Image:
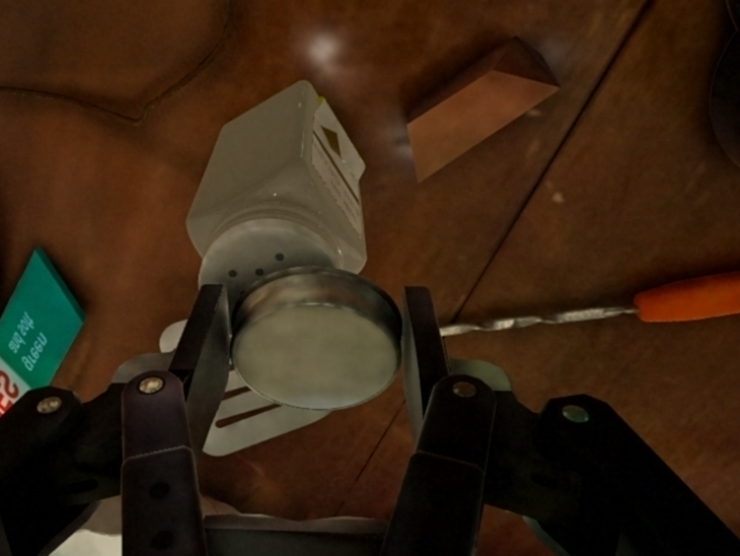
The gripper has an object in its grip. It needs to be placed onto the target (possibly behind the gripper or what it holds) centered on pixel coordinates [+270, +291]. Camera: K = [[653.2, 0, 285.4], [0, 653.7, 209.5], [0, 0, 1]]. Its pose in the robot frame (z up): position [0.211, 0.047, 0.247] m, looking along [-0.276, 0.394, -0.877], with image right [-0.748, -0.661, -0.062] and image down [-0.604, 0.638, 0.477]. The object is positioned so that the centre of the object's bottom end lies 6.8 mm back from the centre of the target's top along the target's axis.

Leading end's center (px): [316, 326]
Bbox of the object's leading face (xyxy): [231, 264, 402, 379]
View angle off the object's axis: 48.9°
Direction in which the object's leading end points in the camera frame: [0.06, -0.63, 0.78]
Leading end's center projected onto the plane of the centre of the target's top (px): [316, 310]
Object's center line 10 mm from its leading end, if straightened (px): [315, 352]
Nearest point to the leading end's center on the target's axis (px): [267, 306]
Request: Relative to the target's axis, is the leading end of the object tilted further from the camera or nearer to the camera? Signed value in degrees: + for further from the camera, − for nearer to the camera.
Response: -10.2
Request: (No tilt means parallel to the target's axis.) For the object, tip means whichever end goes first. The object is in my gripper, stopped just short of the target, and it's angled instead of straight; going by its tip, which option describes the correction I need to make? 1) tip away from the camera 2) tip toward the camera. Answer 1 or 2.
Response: 1
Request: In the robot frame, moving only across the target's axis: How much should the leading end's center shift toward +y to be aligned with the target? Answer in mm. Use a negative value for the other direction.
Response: 4
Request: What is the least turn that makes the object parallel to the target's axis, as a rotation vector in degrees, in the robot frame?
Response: [8, 7, 0]
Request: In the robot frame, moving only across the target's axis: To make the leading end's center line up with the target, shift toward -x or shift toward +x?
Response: +x
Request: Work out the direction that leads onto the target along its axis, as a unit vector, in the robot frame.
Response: [0.00, 0.00, -1.00]
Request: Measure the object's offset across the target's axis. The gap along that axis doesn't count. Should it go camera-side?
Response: Yes.
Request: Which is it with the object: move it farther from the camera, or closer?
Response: Move it closer to the camera, 5 mm.
